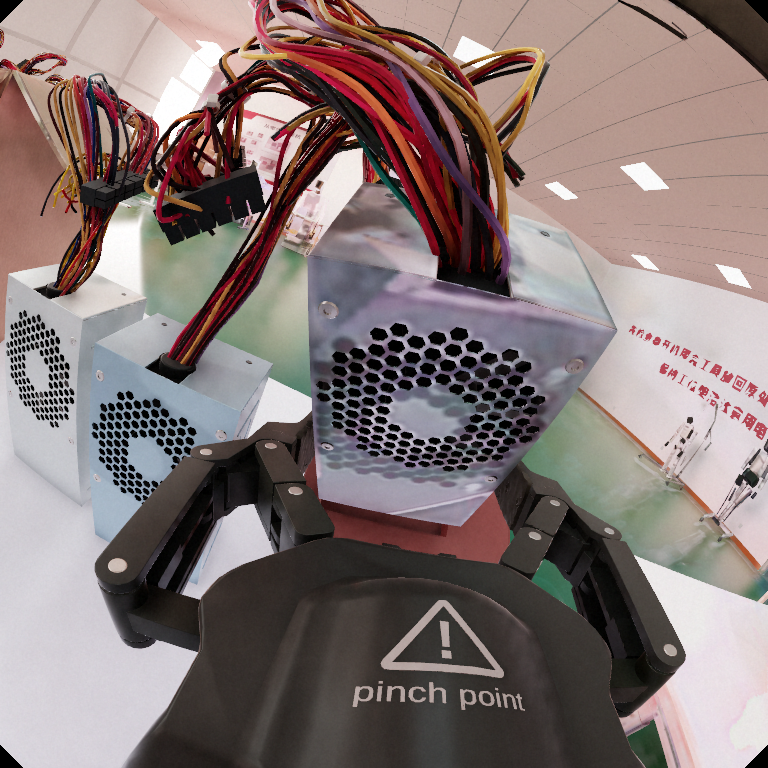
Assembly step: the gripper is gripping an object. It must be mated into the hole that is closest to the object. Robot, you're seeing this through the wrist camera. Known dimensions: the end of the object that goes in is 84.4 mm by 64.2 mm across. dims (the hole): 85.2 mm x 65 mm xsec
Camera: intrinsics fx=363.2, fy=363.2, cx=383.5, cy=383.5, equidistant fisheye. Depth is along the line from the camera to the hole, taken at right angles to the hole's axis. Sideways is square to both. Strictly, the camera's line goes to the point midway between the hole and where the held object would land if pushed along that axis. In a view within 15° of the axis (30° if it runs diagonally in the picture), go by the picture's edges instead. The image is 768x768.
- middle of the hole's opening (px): (391, 480)
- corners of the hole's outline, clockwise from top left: (341, 427), (453, 455), (447, 537), (317, 507)
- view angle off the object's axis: 28.8°
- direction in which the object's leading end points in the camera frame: [-0.12, 0.64, 0.76]
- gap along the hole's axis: 27 mm
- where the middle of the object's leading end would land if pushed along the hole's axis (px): (389, 485)
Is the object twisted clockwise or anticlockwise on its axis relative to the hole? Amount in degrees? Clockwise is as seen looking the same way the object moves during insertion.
0.4° anticlockwise
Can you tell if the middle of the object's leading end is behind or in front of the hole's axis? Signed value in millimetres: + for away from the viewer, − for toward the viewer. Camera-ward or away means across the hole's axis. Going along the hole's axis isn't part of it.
-4
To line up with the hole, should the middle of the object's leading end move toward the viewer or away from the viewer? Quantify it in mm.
4 mm away
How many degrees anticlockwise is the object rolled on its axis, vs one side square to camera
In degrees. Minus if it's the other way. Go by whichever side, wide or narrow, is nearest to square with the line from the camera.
7.9
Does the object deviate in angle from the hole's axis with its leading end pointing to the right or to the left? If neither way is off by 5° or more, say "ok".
ok
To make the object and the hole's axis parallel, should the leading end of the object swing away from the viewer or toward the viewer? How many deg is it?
4.1° toward
